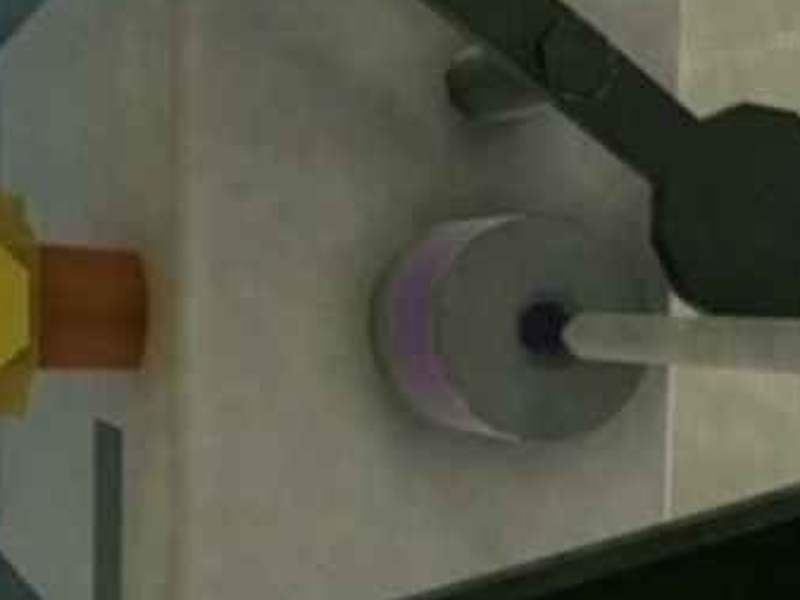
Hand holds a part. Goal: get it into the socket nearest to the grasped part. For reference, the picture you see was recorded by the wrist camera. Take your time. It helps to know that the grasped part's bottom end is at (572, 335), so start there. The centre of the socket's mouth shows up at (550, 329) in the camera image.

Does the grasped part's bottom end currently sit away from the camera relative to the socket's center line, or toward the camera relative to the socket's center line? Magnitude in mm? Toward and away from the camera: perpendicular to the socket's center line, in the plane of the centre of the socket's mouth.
Toward, 2 mm
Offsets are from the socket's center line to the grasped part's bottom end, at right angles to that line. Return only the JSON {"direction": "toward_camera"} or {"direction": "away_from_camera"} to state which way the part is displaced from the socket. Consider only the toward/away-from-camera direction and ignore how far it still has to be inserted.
{"direction": "toward_camera"}
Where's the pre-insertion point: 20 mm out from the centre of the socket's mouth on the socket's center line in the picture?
(627, 333)
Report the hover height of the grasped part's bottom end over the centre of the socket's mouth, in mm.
11 mm
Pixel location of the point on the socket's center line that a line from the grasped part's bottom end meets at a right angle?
(590, 331)
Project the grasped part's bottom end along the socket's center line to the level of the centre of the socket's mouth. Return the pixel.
(532, 332)
